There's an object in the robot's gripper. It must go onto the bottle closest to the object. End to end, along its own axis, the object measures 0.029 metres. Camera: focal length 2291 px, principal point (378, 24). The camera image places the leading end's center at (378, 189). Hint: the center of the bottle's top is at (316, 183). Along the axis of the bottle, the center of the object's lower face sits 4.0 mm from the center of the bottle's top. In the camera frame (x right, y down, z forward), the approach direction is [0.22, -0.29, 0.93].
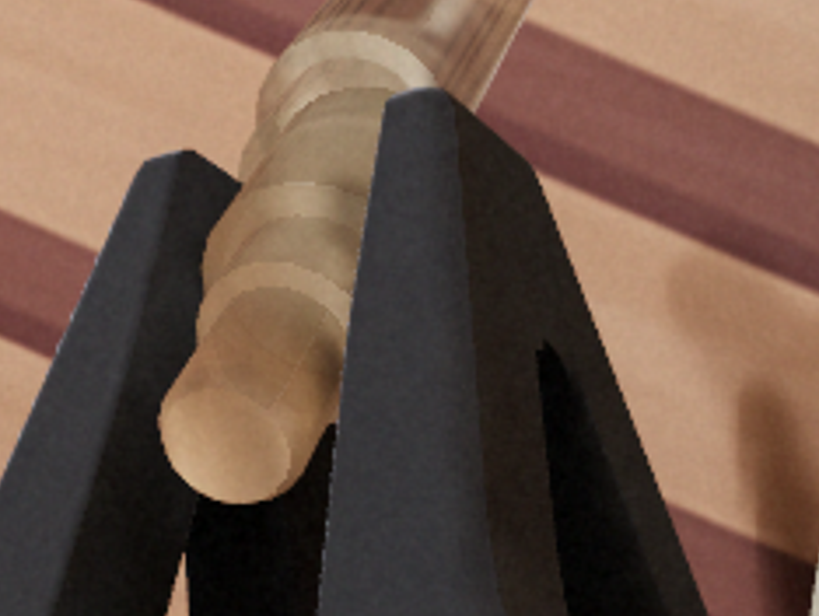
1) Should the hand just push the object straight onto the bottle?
No. Tilt the object's rear end 3.1° to the right and 6.0° toward the top of the picture, pivoting on its leading end. Move the object 4.9 mm to the left and 1.6 mm toward the bottom of the picture. Then slide it straight on.

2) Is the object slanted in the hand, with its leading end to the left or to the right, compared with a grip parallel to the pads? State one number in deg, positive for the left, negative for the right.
0.1

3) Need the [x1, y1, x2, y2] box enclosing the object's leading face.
[272, 87, 487, 287]

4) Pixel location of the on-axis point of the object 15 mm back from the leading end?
(306, 309)

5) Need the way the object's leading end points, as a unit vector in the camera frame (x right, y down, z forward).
[0.27, -0.39, 0.88]

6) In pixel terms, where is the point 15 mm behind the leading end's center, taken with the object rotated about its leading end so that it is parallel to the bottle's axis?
(320, 286)

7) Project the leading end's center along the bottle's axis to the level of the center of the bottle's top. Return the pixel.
(392, 166)

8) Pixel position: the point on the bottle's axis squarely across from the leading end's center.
(301, 206)
